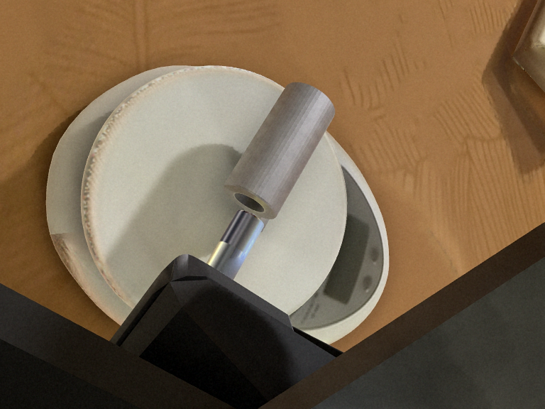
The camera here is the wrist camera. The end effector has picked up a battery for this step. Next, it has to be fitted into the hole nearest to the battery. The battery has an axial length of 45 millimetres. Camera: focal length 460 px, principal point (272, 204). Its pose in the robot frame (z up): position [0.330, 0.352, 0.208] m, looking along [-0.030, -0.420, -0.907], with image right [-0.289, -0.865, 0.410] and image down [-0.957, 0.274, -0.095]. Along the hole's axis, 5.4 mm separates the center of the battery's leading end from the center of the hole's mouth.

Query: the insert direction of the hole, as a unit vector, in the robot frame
[0.64, -0.77, 0.00]

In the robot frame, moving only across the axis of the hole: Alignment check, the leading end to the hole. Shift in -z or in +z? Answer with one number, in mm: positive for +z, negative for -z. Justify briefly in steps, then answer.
Move right ≈ -3.0 mm, along [-0.74, -0.62, 0.27]
Move away from the camera ≈ 8.3 mm, along [-0.21, -0.17, -0.96]
z: -3.0 × 0.27 + 8.3 × -0.96 = -8.8 mm
Final answer: -8.8

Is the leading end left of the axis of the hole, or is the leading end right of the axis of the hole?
right

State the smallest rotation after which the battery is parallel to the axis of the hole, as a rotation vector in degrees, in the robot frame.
[-1, 0, 0]

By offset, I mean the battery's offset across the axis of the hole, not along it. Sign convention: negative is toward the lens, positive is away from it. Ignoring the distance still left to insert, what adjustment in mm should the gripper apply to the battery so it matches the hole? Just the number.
8.3

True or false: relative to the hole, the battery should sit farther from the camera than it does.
True

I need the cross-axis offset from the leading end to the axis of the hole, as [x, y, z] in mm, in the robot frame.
[0.5, 0.4, -8.8]
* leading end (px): (252, 214)
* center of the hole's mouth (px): (249, 202)
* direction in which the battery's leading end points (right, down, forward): [0.47, -0.83, 0.31]
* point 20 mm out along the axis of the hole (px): (218, 252)
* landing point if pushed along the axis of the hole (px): (260, 200)
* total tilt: 1 degree
